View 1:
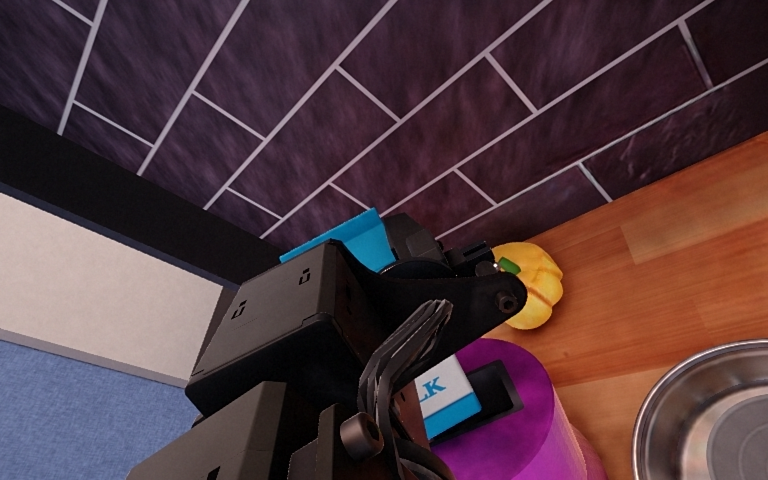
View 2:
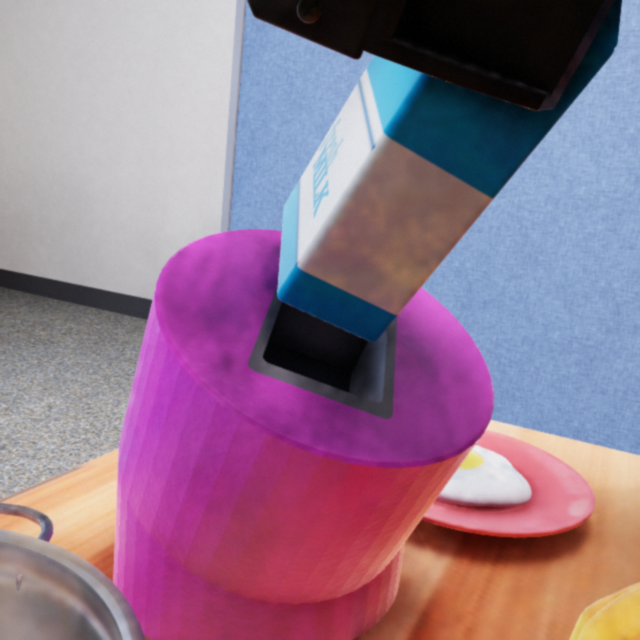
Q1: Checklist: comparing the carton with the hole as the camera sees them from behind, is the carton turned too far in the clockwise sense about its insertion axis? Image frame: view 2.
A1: No

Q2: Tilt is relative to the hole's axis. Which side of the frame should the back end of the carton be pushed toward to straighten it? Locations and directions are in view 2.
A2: Left

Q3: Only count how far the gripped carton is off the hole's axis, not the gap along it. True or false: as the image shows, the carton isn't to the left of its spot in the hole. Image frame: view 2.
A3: False

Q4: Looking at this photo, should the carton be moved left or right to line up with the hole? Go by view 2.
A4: It should be moved right.

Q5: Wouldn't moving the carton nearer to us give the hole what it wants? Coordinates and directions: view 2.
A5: Yes
